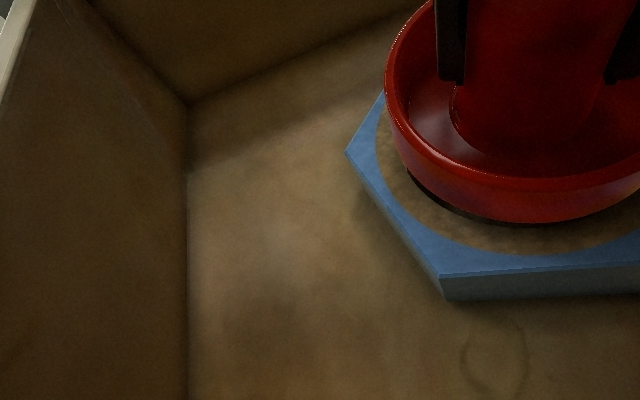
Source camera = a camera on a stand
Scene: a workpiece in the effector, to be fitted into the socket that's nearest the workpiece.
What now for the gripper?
Tilt the workpiece's tail end 5° left and 3° away from the camera, pivoting on its lower end. Shift the workpiece 3.3 mm away from the camera. Then slide it straight in.

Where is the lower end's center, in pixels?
[518, 107]

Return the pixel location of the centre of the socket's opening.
[516, 119]

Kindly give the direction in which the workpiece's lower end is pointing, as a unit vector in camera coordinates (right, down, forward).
[0.28, 0.42, 0.86]

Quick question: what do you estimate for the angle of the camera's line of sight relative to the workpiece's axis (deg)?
37

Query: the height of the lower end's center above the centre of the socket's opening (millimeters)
9.6

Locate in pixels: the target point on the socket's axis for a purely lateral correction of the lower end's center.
[517, 99]
